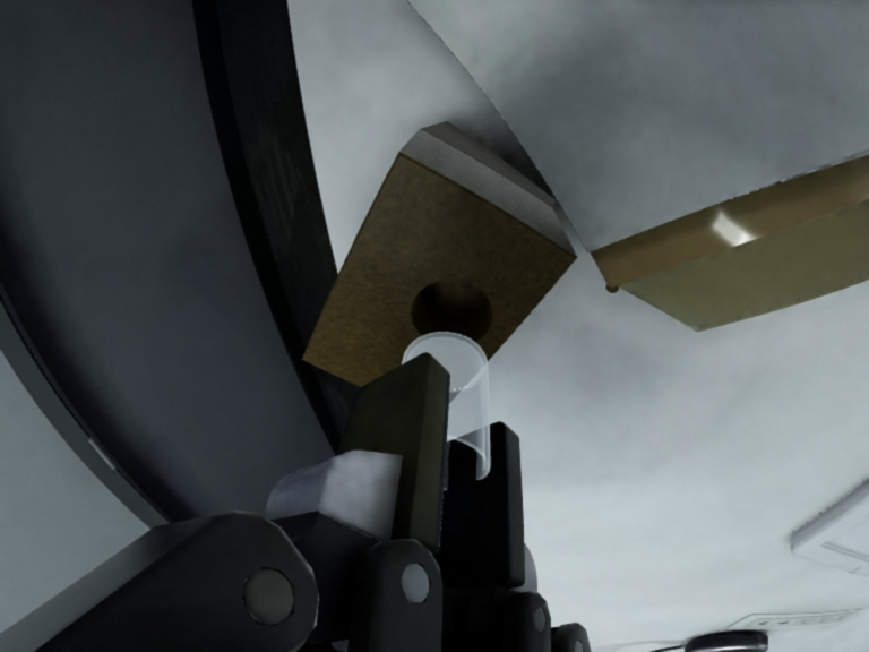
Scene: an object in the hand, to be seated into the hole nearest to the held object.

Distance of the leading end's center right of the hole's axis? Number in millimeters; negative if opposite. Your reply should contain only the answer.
-0.5

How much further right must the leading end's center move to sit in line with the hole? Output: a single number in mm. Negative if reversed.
+0.5

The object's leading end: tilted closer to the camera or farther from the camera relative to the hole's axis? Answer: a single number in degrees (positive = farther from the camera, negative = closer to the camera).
-0.9

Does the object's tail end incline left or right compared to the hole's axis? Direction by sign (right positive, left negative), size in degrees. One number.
-0.2

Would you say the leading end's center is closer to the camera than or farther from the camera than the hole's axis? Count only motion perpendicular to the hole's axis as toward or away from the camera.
Closer

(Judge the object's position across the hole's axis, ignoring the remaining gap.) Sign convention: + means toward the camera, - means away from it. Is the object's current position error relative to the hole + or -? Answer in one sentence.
The error is +.

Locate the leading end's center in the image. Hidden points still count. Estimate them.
(445, 362)

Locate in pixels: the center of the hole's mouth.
(451, 315)

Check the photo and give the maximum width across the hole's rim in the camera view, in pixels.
82 px

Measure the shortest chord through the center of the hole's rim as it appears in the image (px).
67 px

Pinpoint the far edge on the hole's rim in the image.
(448, 347)

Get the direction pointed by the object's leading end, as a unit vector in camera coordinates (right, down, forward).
[0.09, -0.61, 0.78]

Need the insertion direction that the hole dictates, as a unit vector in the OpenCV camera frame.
[0.09, -0.60, 0.79]

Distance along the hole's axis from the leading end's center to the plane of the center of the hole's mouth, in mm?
24.2 mm

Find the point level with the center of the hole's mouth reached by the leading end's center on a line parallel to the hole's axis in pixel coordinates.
(450, 309)
